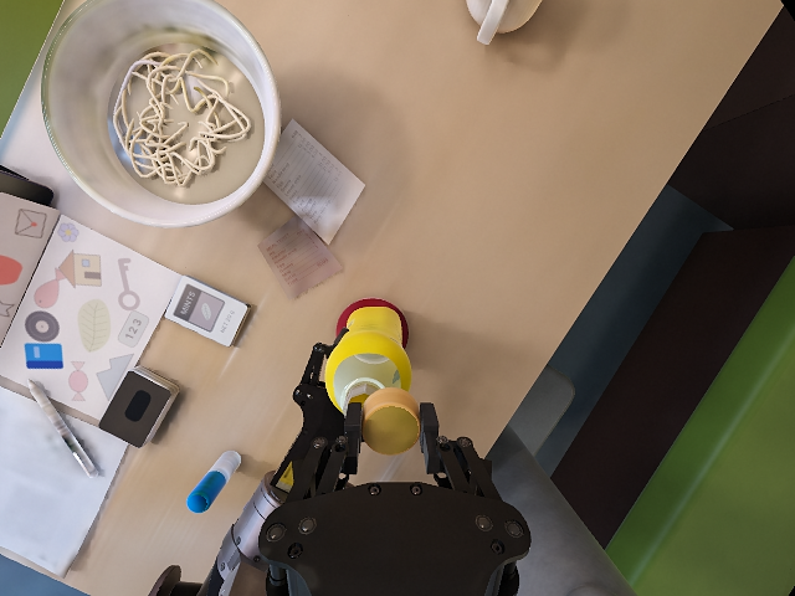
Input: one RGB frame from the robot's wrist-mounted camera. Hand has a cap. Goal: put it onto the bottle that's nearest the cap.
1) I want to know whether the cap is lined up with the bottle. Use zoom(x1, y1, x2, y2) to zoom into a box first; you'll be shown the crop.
zoom(330, 340, 480, 490)
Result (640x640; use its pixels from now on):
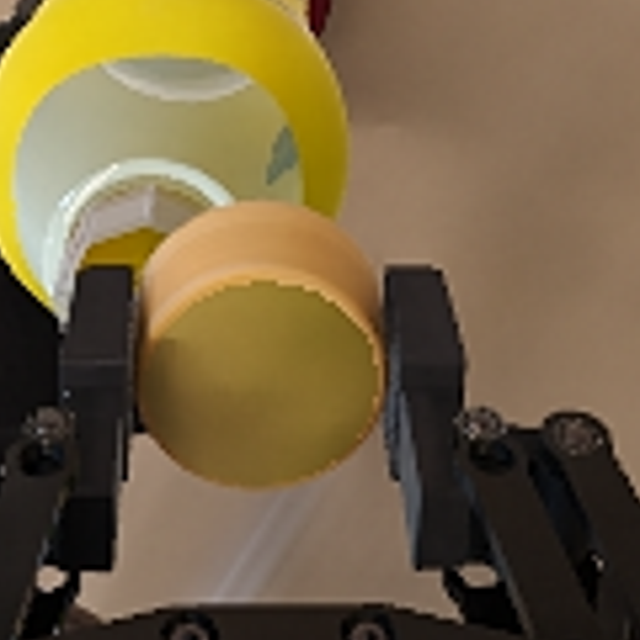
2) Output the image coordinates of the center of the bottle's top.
[143, 303]
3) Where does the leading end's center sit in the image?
[258, 308]
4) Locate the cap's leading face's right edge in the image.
[379, 311]
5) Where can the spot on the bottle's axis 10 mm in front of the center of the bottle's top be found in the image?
[139, 336]
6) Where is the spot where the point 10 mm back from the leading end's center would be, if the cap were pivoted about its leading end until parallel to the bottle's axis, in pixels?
[259, 345]
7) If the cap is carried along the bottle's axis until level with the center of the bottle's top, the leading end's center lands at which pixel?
[255, 249]
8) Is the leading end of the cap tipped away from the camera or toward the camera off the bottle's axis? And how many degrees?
7 degrees toward
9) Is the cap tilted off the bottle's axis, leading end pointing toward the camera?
yes
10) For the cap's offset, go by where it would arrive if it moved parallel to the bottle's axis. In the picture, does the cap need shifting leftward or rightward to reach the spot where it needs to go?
It needs shifting leftward.
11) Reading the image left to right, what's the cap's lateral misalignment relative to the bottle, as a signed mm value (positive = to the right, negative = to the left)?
+15.5 mm
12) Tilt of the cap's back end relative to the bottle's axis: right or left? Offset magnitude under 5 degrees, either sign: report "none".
none
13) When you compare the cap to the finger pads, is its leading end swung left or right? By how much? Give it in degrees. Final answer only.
0 degrees
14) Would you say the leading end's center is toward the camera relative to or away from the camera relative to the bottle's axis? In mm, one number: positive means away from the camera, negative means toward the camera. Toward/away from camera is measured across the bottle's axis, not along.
-8.7
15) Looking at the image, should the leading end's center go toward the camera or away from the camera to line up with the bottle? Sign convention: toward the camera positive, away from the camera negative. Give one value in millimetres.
-8.7
